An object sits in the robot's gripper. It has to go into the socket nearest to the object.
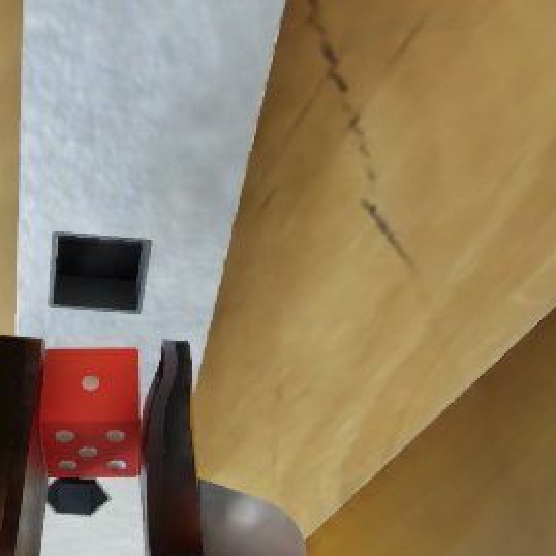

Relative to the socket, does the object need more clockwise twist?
Yes.
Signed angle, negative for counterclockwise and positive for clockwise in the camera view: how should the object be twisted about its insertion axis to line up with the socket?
6°
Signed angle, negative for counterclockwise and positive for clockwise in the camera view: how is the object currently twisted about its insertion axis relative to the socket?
-6°
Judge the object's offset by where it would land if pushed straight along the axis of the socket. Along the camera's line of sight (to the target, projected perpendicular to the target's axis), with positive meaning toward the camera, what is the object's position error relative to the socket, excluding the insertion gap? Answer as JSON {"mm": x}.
{"mm": -3.1}
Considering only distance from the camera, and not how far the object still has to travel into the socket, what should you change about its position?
Move it closer to the camera
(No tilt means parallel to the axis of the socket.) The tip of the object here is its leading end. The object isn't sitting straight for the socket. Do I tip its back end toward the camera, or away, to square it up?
Toward
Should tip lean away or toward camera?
away
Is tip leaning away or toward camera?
toward
